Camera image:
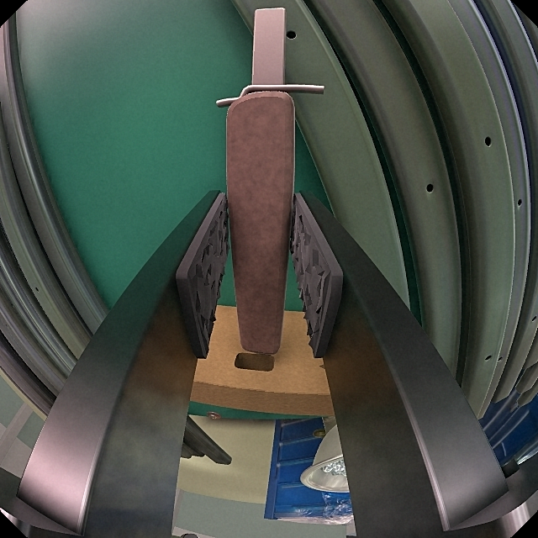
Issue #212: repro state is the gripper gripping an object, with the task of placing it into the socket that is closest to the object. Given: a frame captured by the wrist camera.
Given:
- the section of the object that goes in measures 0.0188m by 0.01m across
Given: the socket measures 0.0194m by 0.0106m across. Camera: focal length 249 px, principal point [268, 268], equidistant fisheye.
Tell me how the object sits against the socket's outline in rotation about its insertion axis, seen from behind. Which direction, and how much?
Clockwise, 4 degrees
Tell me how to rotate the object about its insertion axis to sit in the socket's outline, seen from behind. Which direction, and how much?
Counterclockwise, 4 degrees
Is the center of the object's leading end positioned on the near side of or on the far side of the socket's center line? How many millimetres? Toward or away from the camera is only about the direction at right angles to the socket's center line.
0 mm
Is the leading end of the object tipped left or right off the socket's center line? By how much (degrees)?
1° left
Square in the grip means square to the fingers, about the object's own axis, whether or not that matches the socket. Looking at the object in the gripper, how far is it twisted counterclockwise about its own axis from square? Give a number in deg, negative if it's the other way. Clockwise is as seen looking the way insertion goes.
-12
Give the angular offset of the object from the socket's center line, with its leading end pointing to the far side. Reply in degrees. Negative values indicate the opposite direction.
-2
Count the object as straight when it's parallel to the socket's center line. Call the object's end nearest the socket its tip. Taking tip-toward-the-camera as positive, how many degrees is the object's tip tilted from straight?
2 degrees
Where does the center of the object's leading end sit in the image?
[261, 348]
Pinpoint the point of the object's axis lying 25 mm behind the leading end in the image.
[261, 305]
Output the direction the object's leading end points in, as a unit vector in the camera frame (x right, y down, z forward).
[-0.02, 0.89, 0.46]
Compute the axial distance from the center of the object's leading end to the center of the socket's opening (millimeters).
10
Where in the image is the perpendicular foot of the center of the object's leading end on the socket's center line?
[254, 348]
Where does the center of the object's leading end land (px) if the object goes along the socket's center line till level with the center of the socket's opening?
[261, 361]
